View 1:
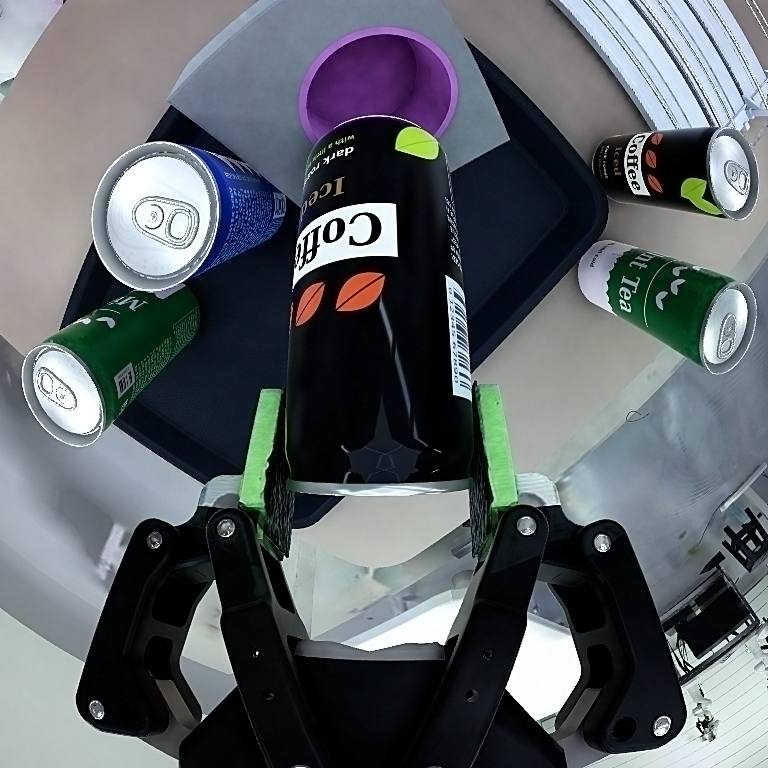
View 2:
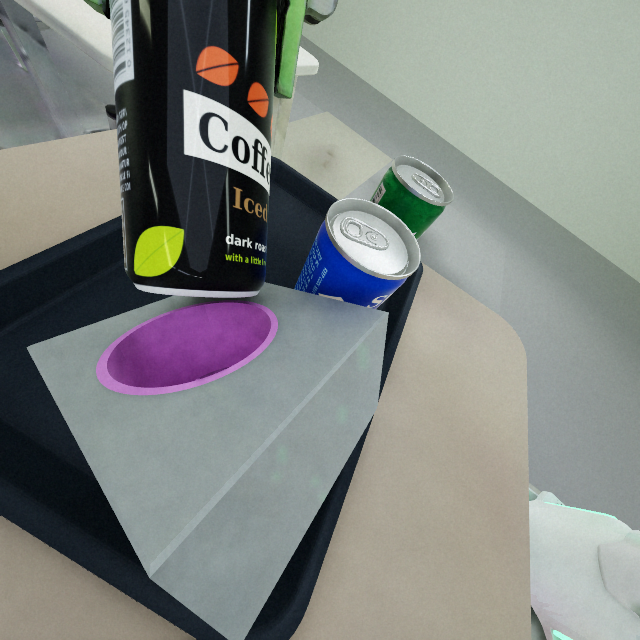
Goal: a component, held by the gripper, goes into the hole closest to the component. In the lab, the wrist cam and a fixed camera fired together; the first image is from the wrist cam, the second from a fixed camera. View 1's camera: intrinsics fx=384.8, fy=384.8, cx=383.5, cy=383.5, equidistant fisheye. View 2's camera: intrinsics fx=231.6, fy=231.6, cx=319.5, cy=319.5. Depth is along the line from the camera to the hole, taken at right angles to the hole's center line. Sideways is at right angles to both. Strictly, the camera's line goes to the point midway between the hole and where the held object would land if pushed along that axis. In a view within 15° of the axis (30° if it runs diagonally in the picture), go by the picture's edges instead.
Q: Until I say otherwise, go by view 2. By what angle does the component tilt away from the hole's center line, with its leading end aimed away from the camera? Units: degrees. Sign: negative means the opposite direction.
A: -13.5

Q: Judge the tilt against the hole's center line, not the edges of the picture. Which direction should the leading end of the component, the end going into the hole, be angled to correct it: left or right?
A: right

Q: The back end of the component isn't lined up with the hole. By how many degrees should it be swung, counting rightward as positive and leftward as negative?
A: -16.3°

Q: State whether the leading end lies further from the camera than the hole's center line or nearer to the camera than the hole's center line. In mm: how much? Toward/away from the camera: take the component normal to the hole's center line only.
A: 20 mm further

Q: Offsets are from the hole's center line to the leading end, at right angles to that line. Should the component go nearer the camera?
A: Yes
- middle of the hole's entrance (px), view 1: [381, 102]
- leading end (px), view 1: [377, 159]
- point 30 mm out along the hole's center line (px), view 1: [407, 133]
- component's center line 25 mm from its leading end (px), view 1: [377, 208]
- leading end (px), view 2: [203, 291]
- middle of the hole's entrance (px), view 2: [198, 333]
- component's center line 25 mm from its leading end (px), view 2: [203, 232]
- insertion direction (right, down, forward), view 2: [0.04, 0.87, 0.49]
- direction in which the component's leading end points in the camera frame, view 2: [-0.09, 0.98, 0.17]
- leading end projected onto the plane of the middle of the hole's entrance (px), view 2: [208, 309]
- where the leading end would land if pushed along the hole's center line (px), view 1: [371, 150]
